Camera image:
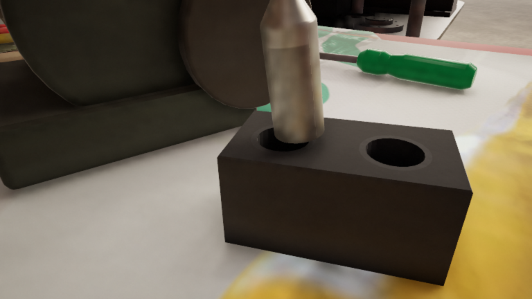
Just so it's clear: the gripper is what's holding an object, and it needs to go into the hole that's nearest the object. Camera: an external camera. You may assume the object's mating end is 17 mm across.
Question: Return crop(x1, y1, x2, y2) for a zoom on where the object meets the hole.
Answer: crop(190, 0, 390, 200)
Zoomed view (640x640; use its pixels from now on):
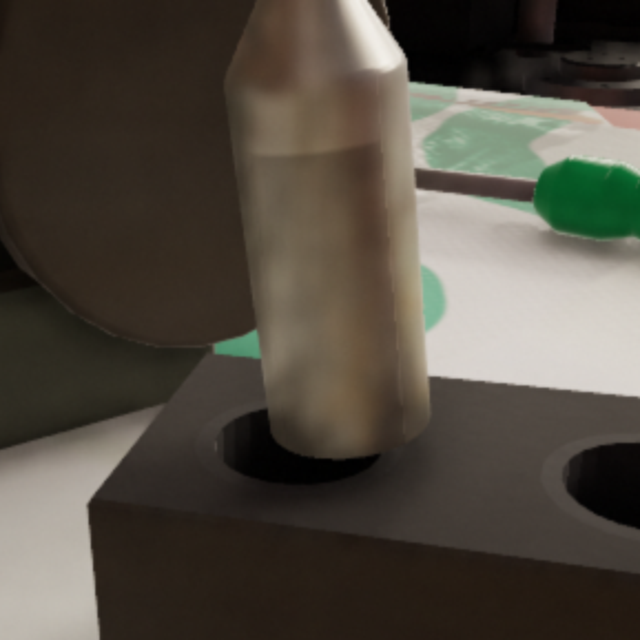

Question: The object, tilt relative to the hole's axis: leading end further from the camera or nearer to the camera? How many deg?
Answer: 1° nearer

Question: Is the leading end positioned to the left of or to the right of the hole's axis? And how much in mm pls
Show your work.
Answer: Leading end at x=350, y=424, hole at x=298, y=442
Gap along the axis ≈ 2.9 mm
Pushed straight in, it lands at x=349, y=448
Its miss has a component of 50.8 px to the right
Scale that way ≈ 9.37 px/mm
Offset = 50.8 / 9.37 = 5.4 mm
So: 5.4 mm right

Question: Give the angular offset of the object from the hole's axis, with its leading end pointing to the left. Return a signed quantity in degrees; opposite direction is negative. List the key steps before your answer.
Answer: Leading end at x=350, y=424
30 mm back along its center line: x=320, y=136
If it were straight, that would be at x=359, y=135
The difference has a component of 38.6 px to the left
At about 10.78 px/mm, that's 38.6 / 10.78 = 3.6 mm
Its tail end leans asin(3.6 / 30) = 7° that way, so its leading end points to the right
So: -7

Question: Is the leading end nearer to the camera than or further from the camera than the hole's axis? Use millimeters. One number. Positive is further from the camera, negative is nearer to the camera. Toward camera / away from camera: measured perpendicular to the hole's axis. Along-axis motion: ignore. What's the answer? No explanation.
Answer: -1.2

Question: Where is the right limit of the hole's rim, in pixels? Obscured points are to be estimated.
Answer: x=385, y=443

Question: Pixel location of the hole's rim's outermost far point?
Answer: x=301, y=405

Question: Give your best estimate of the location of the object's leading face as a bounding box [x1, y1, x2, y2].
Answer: [271, 391, 431, 462]

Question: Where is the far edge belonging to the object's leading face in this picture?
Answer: x=349, y=391

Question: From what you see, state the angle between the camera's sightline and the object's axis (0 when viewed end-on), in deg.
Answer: 64

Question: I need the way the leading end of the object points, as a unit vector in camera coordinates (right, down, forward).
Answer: [0.13, 0.87, 0.47]

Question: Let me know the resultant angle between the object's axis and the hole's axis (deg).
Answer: 7
